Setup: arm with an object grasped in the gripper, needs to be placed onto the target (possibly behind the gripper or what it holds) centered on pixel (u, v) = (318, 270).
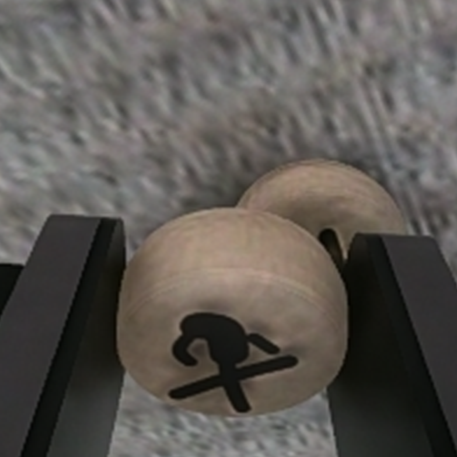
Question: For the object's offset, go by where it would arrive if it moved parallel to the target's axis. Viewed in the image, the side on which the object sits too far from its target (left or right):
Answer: Left

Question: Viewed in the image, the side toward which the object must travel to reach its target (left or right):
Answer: Right

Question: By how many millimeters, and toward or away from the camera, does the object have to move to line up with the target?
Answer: 7.4 mm away from the camera.

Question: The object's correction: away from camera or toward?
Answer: Away from the camera.

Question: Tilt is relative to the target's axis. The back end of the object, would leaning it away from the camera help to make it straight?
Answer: No
